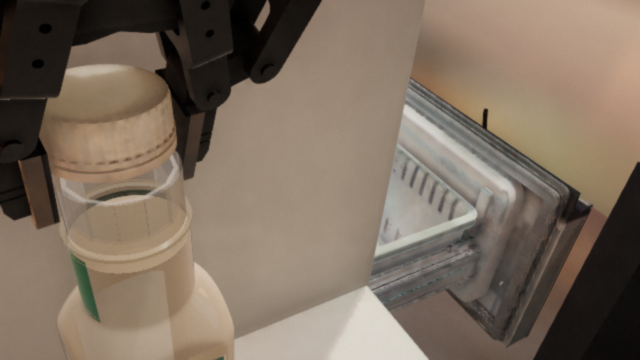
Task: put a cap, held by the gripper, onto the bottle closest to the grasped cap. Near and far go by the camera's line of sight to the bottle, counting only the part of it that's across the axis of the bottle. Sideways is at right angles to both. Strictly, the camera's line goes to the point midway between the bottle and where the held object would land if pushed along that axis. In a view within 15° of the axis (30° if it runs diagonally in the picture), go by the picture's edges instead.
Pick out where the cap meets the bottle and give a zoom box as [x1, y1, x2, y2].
[0, 60, 200, 260]
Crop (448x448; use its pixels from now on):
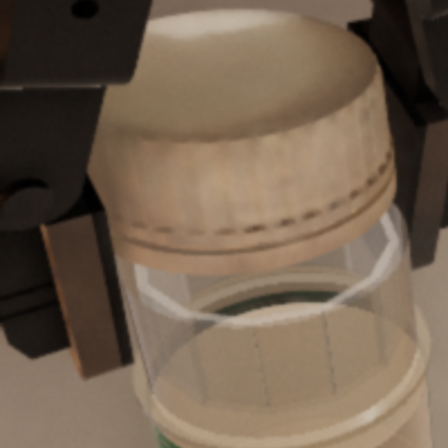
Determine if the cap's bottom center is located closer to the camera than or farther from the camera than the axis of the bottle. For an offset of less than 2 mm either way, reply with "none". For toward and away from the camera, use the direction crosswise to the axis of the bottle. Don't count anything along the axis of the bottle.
Farther
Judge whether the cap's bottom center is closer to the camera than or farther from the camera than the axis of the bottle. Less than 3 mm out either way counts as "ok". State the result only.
Farther
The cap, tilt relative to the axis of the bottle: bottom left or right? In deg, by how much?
0 deg
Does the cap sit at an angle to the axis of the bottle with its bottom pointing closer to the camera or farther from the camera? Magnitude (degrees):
Closer, 1 deg
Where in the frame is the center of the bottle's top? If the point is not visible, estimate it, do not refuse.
[268, 244]
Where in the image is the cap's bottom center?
[245, 191]
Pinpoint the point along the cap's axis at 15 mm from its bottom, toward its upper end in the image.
[227, 95]
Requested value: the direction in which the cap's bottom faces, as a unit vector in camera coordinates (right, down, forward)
[-0.07, 0.81, 0.58]
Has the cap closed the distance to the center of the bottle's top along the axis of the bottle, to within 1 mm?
No
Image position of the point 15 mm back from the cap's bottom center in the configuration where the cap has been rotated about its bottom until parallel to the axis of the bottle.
[228, 96]
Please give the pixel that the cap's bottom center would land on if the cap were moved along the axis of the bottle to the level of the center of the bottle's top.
[252, 227]
